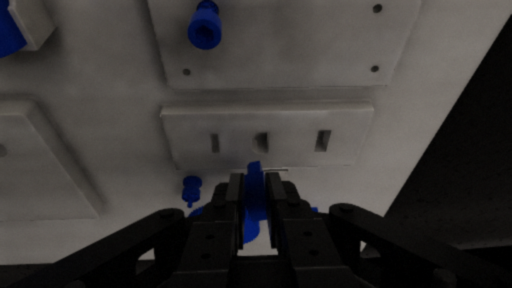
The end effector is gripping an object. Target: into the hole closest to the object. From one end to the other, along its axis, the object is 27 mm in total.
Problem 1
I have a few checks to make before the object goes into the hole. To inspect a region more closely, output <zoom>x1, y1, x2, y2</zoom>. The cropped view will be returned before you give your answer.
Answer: <zoom>160, 120, 310, 270</zoom>
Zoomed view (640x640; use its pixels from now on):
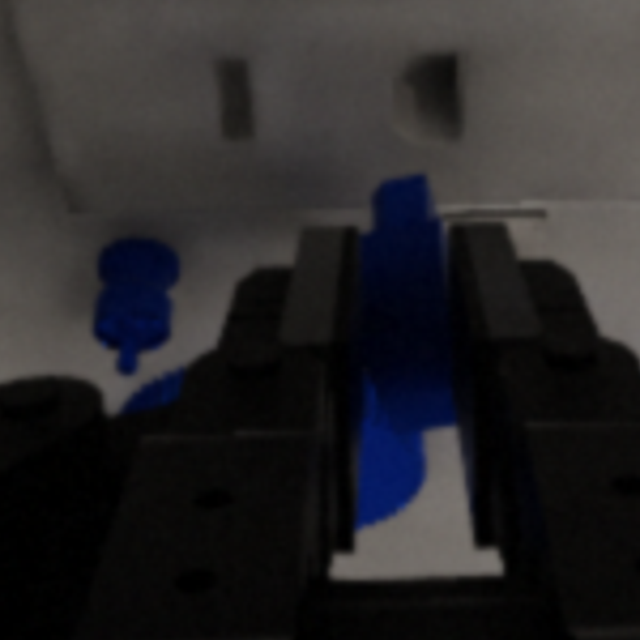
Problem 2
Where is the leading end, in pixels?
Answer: (411, 219)
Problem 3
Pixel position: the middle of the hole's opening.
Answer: (429, 101)
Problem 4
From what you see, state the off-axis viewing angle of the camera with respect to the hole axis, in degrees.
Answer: 48°
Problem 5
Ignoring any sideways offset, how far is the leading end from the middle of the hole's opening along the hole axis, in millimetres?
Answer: 14.9 mm
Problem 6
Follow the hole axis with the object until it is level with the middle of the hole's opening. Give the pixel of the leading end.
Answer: (407, 136)
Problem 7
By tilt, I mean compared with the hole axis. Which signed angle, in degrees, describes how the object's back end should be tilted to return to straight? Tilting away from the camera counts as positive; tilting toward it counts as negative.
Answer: +5°
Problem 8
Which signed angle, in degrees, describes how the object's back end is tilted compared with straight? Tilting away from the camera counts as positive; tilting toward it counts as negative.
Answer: -5°
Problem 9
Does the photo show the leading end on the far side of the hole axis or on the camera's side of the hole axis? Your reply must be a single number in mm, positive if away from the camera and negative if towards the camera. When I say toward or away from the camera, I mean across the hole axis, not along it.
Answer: +7.4
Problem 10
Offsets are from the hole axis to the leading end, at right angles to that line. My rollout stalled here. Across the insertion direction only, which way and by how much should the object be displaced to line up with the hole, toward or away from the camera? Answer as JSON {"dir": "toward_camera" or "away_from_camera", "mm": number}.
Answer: {"dir": "toward_camera", "mm": 7.4}
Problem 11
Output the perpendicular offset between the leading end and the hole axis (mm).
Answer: 8.1 mm
